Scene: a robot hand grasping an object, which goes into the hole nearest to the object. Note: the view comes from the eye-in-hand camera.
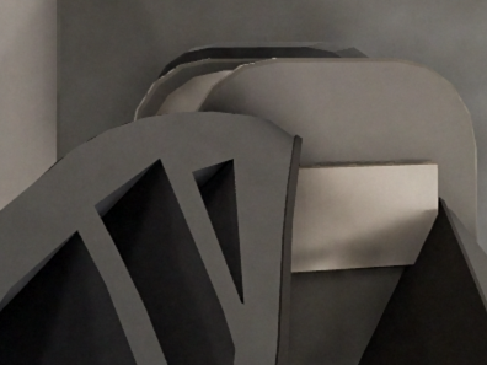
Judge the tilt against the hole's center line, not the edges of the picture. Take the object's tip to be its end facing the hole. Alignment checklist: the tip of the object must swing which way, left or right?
right
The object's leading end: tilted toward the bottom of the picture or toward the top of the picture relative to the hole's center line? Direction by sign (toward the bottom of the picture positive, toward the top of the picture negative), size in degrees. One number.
-2.1
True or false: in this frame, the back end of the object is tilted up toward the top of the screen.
False
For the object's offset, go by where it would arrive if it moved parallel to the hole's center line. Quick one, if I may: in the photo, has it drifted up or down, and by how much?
Down, 0.8 mm
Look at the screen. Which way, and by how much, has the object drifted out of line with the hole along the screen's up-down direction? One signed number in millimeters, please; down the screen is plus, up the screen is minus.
+0.8 mm
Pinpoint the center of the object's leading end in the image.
[260, 193]
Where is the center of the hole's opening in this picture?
[275, 172]
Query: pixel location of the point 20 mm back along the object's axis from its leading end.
[339, 216]
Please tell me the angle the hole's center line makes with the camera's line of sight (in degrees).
9.4°
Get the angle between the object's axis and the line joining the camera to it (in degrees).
20.6°
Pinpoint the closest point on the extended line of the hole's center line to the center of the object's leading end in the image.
[312, 184]
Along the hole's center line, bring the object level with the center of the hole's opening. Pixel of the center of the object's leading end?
[230, 179]
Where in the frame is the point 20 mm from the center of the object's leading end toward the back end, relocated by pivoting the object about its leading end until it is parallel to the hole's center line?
[294, 208]
